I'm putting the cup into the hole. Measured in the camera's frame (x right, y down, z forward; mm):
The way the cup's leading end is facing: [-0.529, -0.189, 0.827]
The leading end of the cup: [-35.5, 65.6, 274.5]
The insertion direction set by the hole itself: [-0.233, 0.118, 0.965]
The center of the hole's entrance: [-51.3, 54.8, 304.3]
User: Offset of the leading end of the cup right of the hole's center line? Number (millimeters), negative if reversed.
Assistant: 8.7
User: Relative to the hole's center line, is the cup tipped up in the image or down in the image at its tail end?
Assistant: Down
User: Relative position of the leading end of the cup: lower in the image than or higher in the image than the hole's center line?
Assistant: Lower
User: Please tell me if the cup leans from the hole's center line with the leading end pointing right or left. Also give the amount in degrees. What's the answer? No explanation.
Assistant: 19 deg left
